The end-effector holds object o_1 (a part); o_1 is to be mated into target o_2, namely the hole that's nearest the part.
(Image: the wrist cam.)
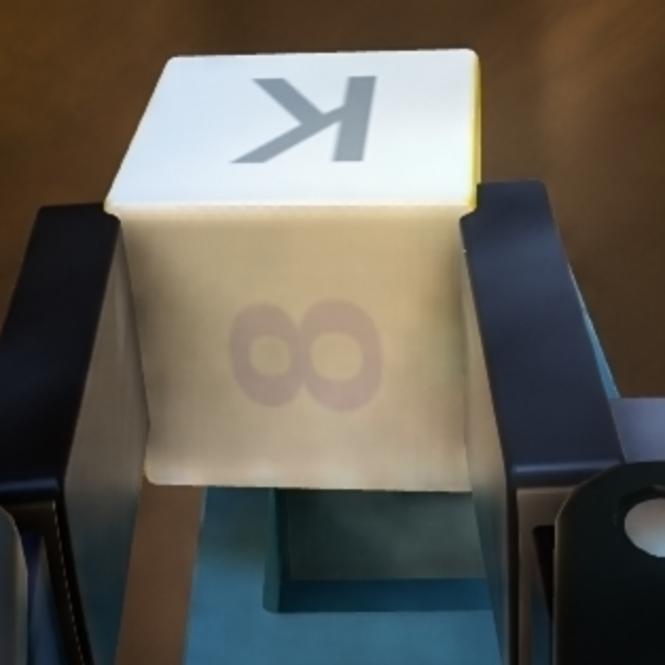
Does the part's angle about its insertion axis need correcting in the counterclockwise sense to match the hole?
Yes.
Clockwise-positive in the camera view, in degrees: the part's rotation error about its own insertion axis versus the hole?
6°
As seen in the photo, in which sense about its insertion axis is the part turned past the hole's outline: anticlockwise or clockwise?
clockwise
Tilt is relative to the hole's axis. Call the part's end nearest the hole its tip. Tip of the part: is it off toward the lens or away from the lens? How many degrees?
Away from the lens, 8°
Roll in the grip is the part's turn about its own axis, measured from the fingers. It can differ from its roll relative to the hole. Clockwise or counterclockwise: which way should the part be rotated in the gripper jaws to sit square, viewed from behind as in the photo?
Counterclockwise
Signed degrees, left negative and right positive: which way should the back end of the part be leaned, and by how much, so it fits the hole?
+2°
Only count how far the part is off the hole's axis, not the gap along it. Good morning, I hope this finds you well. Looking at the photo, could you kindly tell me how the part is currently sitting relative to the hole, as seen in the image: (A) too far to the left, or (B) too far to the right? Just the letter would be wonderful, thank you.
A
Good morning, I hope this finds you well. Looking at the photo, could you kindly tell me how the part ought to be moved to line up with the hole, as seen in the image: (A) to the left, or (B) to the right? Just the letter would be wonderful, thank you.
B
